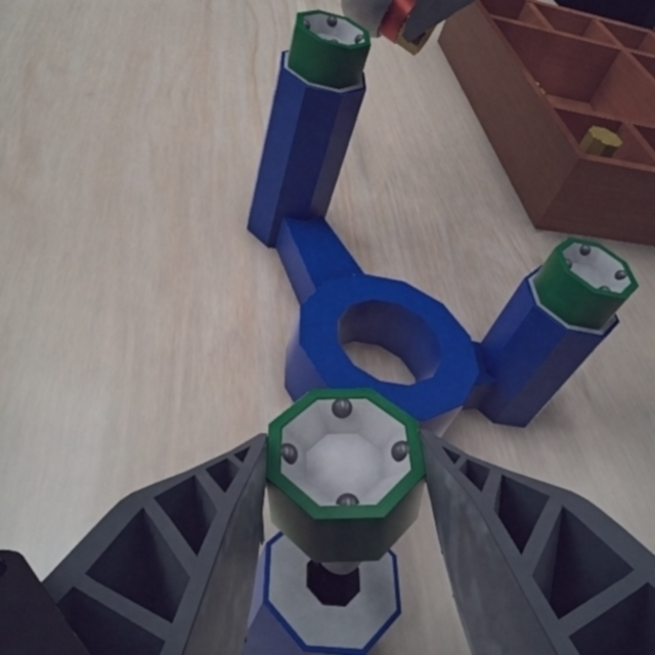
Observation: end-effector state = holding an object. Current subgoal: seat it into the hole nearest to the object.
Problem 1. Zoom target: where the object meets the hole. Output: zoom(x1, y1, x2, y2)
zoom(240, 470, 420, 650)
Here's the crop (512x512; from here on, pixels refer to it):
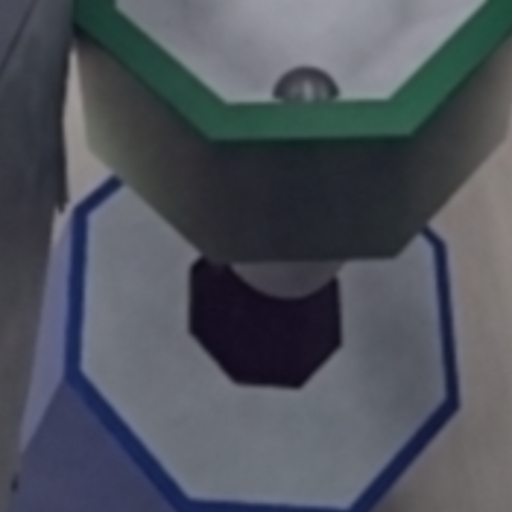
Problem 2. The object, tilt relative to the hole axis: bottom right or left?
Right
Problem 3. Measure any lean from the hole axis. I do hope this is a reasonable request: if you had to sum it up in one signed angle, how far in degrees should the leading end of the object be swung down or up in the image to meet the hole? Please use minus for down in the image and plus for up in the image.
+3°
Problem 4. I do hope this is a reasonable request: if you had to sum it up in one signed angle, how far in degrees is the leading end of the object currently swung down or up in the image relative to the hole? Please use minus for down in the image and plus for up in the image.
-3°
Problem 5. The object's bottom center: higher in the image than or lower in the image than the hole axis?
Higher
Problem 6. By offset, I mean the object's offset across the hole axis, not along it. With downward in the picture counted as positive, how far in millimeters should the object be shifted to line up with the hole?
+0.6 mm
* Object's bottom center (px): x=286, y=243
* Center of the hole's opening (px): x=265, y=305
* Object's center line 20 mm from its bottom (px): x=290, y=124
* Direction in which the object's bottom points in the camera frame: [0.00, 0.72, 0.69]
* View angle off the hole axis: 26 degrees
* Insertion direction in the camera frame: [-0.25, 0.66, 0.71]
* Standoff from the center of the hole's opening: 12.3 mm
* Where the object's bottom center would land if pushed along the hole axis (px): x=249, y=297
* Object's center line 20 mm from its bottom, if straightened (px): x=356, y=141
